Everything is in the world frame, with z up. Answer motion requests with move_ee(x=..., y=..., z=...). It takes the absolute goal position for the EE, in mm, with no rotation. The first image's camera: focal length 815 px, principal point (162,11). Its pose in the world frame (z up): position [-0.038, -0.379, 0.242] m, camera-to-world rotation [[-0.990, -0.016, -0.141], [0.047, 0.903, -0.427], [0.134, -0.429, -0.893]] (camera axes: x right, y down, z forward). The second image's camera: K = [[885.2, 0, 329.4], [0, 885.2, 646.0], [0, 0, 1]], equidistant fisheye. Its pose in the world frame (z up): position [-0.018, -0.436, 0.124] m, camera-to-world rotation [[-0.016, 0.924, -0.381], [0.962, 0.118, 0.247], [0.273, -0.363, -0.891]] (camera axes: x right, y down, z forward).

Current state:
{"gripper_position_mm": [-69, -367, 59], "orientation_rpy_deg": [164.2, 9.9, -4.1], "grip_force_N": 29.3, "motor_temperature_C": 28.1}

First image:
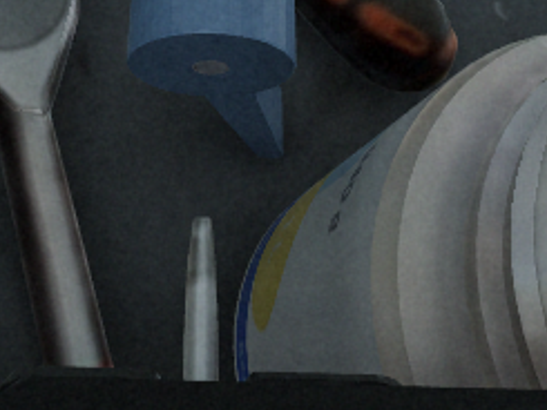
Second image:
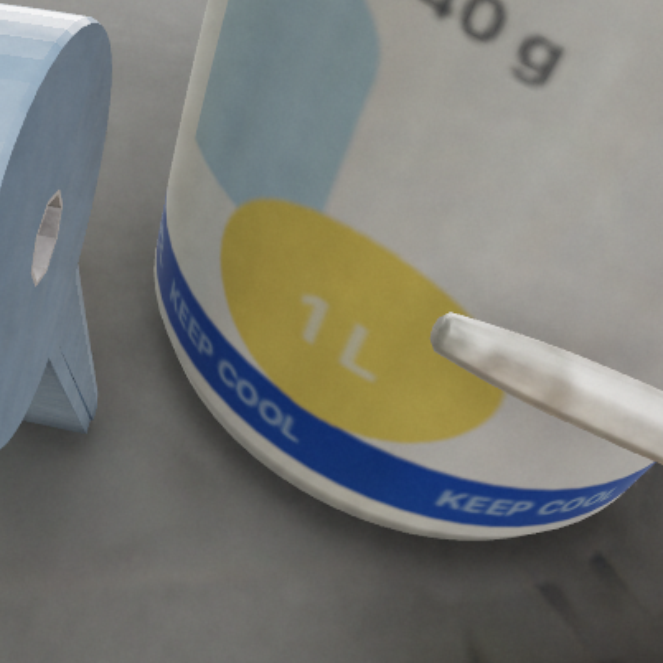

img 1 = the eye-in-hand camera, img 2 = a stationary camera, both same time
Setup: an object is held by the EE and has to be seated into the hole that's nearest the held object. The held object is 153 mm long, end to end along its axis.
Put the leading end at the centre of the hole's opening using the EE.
move_ee(x=-74, y=-401, z=57)

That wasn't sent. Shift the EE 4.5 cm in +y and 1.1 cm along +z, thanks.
move_ee(x=-69, y=-322, z=70)
